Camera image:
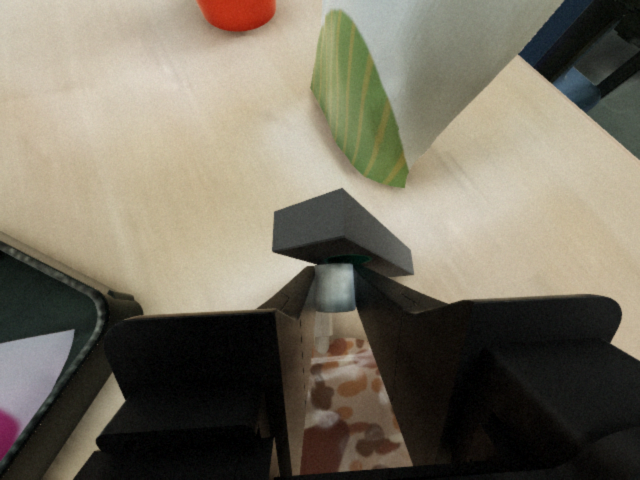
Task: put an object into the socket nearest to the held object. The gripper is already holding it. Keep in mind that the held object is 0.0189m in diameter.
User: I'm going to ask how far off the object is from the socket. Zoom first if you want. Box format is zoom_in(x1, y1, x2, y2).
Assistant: zoom_in(260, 200, 400, 340)
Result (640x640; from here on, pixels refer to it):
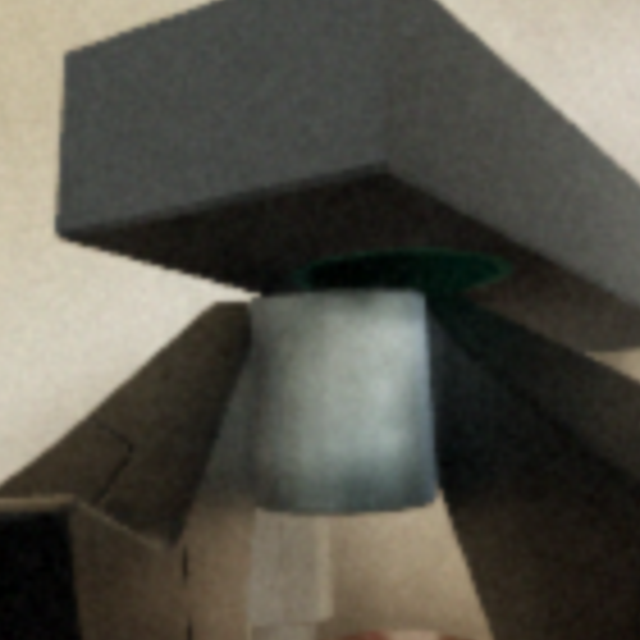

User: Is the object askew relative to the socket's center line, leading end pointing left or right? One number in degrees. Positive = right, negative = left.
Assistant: -1

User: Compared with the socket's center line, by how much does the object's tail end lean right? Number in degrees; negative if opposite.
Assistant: 1

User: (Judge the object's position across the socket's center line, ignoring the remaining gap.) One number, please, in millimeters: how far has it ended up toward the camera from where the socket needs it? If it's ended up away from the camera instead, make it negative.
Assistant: -3.9 mm

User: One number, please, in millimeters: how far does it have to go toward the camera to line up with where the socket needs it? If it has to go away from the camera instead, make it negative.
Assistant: +3.9 mm

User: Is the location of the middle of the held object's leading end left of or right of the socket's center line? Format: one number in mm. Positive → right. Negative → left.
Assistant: -6.9

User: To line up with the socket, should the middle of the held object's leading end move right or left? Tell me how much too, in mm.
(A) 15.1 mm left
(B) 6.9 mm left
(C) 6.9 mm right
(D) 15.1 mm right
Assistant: C

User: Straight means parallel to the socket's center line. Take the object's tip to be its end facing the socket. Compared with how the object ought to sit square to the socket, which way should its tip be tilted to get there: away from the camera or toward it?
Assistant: Away from the camera

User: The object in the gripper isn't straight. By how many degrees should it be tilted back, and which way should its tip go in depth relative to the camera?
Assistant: 6°, tip away from the camera

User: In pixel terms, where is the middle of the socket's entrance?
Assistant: x=400, y=275

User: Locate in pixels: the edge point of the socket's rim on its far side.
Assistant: x=398, y=294

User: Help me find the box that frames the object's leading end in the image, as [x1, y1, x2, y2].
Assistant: [246, 285, 424, 304]

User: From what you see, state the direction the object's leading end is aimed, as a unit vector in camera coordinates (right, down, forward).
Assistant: [-0.03, -0.98, 0.21]

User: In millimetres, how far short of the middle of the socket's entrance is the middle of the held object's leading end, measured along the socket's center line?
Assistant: 1.2 mm

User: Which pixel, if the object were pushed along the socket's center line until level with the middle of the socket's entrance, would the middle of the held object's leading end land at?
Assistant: x=334, y=285
